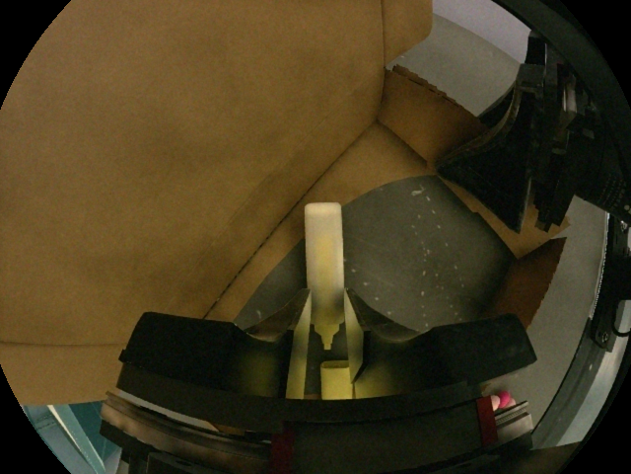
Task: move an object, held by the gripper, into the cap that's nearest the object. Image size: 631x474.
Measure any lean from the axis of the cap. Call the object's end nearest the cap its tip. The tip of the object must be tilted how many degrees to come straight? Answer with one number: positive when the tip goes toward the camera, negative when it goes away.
+11°

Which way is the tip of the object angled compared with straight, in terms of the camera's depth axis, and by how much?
Away from the camera, 11°

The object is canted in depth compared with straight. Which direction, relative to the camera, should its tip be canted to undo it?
Toward the camera

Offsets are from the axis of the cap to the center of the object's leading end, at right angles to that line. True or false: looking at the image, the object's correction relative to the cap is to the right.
True

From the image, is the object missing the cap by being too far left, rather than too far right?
Yes

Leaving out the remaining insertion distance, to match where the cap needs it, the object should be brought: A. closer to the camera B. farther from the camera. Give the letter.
B
